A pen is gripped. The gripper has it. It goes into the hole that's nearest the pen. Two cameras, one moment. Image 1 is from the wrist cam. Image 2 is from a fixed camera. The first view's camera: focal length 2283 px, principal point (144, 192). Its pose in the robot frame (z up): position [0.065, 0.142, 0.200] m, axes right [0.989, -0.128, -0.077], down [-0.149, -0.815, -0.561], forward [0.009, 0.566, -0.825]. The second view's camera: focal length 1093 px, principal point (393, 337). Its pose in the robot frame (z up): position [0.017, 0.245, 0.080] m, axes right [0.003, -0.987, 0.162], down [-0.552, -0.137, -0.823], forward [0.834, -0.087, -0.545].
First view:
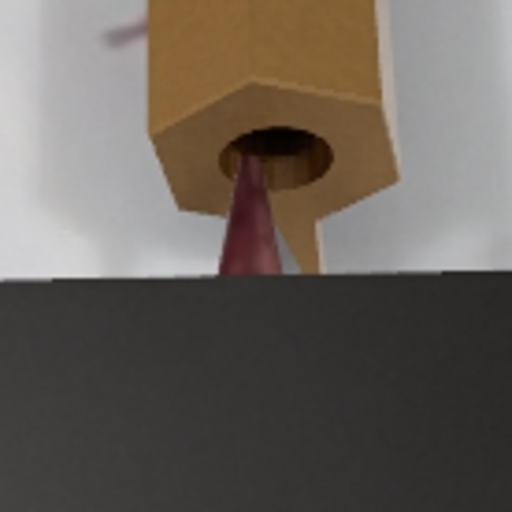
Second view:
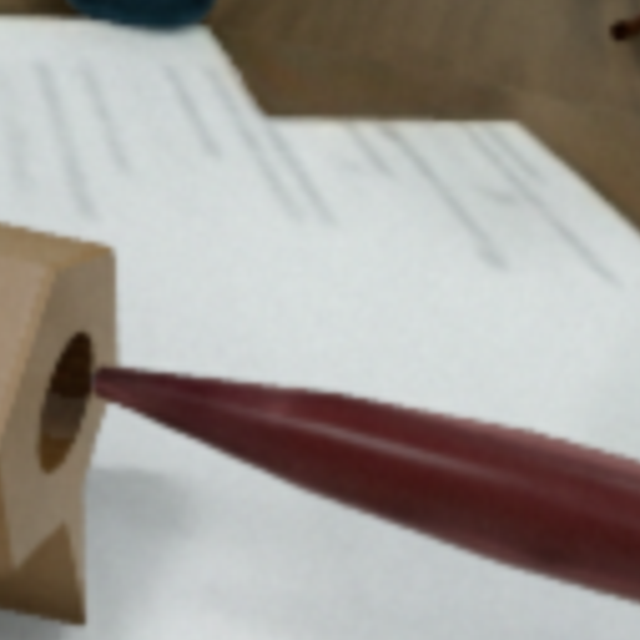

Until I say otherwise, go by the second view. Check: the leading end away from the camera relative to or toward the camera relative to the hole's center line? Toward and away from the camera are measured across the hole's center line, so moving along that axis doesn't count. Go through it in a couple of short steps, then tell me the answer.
The second view: leading end at (89, 377), hole at (67, 402)
The first view: leading end at (249, 155), hole at (276, 159)
Let g be the gap along the axis, d the offset away from the second view's camera, and s the offset downward in the second view
s ≈ -2.0 mm
In the second view it looks 1.0 mm out along the axis: 0.96 g + 0.29 d = 1.0
In the first view it looks -2.3 mm across the axis (right is positive): 0.78 d - 0.63 s = -2.3
Solving: g = 2.4 mm, d = -4.6 mm
Final answer: toward

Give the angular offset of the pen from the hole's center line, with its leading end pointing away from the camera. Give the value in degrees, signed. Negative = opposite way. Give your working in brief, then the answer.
If it were straight, the pen would be seen about 74° from end-on
It's seen about 75° from end-on
Its rear end leans 75 - 74 = 1° away from the camera, so its leading end points toward the camera
Final answer: -1

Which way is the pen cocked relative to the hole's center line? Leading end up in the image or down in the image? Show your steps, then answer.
Leading end at (89, 377)
30 mm back along its center line: (520, 497)
If it were straight, that would be at (528, 470)
The difference has a component of 28.0 px down in the image
At about 15.07 px/mm, that's 28.0 / 15.07 = 1.9 mm
Its rear end leans asin(1.9 / 30) = 4° that way, so its leading end points up in the image
Final answer: up
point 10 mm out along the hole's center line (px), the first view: (279, 252)
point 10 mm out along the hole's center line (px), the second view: (204, 431)
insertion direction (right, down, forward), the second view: [-0.98, -0.21, 0.02]
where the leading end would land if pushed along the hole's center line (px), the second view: (54, 369)
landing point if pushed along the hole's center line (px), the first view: (249, 132)

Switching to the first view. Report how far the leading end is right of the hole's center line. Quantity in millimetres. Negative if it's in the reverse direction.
-2.3
